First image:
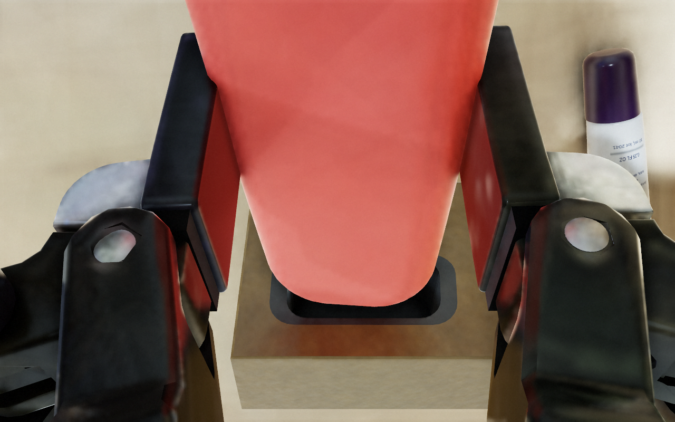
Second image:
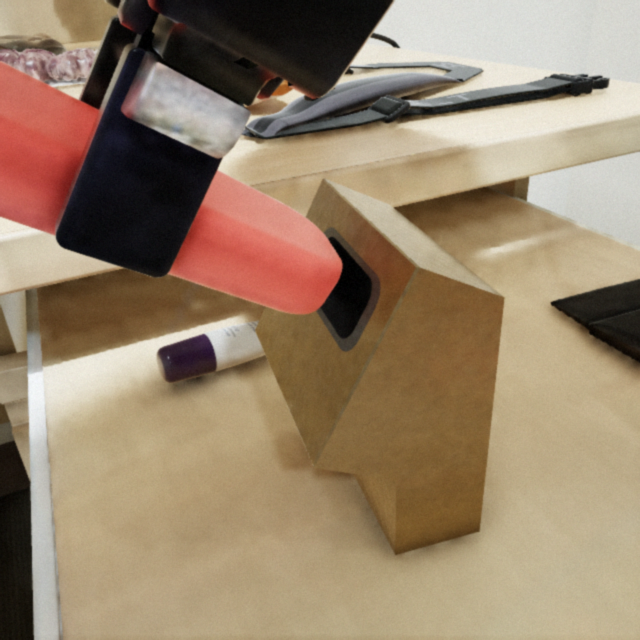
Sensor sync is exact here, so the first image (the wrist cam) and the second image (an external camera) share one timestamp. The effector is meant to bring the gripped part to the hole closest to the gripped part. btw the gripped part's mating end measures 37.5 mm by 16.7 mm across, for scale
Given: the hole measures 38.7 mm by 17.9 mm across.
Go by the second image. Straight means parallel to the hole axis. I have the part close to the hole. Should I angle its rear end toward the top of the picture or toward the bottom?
Bottom

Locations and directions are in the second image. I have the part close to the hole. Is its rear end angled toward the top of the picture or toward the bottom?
Top

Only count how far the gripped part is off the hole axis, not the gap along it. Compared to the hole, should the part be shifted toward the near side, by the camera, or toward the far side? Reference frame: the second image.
Toward the far side, 3.9 mm.

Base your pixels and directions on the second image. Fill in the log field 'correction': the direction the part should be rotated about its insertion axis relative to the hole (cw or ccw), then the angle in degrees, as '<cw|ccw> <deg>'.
ccw 6

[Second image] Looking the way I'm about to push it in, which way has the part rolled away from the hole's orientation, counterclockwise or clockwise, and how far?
Clockwise, 6°.

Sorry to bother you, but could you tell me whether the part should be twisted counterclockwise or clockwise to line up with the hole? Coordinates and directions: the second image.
Counterclockwise

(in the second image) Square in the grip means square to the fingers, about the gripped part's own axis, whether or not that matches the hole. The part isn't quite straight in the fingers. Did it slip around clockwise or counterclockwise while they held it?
It slipped around clockwise, 5 degrees.

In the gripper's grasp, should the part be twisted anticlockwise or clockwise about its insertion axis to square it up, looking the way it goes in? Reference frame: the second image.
Anticlockwise

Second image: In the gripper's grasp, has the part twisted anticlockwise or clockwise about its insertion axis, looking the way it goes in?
Clockwise

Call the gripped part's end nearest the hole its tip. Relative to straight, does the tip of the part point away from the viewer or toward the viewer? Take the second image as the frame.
away

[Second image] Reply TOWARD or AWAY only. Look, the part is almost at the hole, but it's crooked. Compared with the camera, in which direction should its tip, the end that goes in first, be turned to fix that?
TOWARD

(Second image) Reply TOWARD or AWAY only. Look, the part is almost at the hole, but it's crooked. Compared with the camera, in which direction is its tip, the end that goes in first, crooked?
AWAY

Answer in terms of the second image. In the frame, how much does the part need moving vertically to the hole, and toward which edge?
2.0 mm, toward the bottom edge
